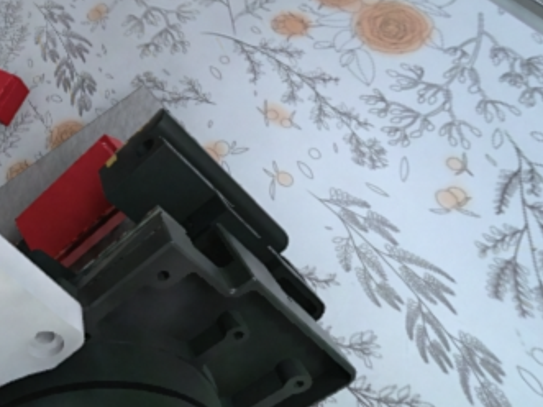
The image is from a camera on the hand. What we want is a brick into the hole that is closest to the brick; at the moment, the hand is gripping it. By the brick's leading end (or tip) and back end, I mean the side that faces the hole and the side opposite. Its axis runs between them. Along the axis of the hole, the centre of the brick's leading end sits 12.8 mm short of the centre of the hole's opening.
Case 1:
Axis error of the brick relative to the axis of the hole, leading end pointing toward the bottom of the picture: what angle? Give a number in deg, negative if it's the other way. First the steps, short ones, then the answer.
Leading end at [93, 204]
20 mm back along its center line: [74, 204]
If it were straight, that would be at [84, 194]
The difference has a component of 8.5 px toward the bottom of the picture
At about 2.15 px/mm, that's 8.5 / 2.15 = 4.0 mm
Its back end leans asin(4.0 / 20) = 12° that way, so its leading end points toward the top of the picture
Answer: -12
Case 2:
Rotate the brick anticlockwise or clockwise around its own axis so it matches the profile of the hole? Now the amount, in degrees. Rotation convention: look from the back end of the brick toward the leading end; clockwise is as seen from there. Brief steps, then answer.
Across its leading end, its midline runs from [76, 180] to [111, 229]
Matched to the hole, that would run from [76, 180] to [111, 230]
So it's rolled about 1° anticlockwise
Answer: 1 deg clockwise
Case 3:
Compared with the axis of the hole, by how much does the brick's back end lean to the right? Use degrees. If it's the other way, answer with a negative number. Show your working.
Leading end at [93, 204]
20 mm back along its center line: [74, 204]
If it were straight, that would be at [84, 194]
The difference has a component of 10.5 px to the left
At about 2.12 px/mm, that's 10.5 / 2.12 = 5.0 mm
Its back end leans asin(5.0 / 20) = 14° that way, so its leading end points to the right
Answer: -14
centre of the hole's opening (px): [98, 205]
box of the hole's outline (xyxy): [35, 149, 165, 267]
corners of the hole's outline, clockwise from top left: [35, 216], [128, 149], [165, 194], [65, 267]
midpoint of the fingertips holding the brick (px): [81, 201]
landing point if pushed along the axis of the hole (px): [97, 209]
